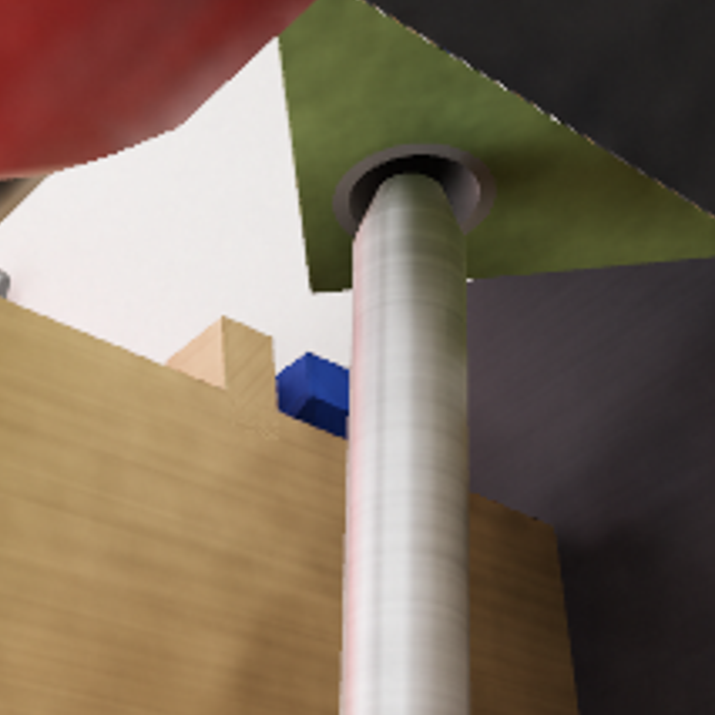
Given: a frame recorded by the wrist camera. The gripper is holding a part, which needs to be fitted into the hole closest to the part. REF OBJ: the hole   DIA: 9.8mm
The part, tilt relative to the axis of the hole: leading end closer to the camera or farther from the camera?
Farther
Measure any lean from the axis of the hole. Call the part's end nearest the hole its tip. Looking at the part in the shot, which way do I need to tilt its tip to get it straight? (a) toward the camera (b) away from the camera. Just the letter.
a
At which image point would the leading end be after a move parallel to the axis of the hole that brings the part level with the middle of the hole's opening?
(407, 165)
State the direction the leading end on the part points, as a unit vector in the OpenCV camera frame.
[0.04, -0.88, 0.47]
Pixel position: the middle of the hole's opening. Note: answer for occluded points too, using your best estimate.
(414, 199)
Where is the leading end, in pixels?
(410, 194)
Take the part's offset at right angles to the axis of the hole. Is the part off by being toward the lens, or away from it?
Toward the lens, 4 mm.
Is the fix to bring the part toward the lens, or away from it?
Away from the lens, 4 mm.
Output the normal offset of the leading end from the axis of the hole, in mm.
4 mm
